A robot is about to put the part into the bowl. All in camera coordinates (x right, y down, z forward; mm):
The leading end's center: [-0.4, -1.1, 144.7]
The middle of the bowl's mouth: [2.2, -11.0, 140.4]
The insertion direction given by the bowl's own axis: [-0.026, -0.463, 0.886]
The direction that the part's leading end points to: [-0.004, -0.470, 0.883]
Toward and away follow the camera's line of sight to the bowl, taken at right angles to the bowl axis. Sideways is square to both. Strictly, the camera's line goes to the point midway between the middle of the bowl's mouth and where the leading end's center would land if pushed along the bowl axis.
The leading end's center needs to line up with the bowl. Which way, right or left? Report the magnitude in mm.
3 mm right
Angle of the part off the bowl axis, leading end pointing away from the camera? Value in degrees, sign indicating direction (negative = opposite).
0
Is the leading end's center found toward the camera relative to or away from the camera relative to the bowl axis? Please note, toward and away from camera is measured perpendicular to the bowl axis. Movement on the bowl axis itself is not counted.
Away
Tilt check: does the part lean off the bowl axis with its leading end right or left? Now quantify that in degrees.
1 deg right
